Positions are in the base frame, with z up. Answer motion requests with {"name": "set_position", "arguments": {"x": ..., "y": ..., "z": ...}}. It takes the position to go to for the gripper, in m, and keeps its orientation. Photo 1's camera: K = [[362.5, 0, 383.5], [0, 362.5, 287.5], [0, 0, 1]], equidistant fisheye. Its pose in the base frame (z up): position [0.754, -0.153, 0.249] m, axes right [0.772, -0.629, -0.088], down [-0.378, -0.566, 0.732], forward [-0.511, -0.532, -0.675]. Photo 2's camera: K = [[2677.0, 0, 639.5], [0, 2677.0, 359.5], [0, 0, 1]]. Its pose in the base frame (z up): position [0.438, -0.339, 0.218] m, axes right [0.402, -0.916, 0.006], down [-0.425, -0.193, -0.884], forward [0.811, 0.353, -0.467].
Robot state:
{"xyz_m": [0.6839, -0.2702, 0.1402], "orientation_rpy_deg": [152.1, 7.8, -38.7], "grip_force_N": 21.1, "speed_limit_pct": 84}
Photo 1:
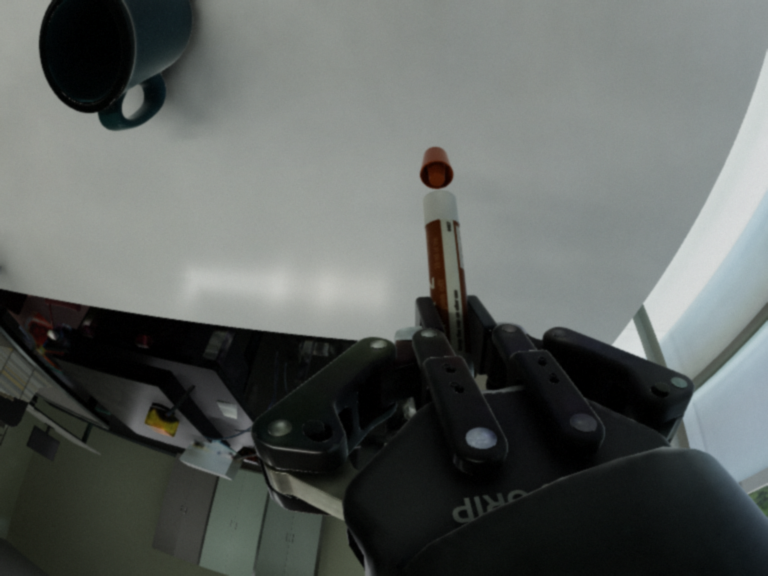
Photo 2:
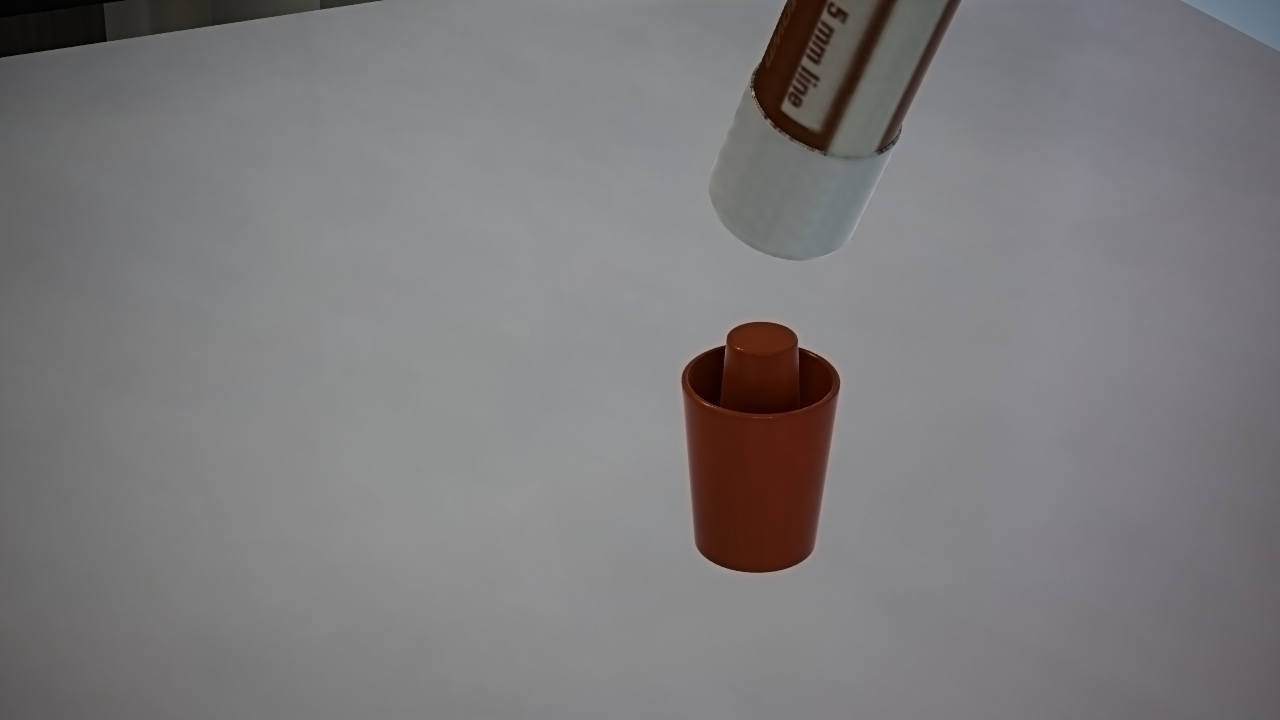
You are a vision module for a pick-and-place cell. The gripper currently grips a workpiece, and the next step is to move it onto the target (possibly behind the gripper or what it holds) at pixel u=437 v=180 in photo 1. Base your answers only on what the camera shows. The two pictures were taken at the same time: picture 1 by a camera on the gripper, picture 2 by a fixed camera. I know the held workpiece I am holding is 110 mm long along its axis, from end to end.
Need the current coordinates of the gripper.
[0.6839, -0.2702, 0.1402]
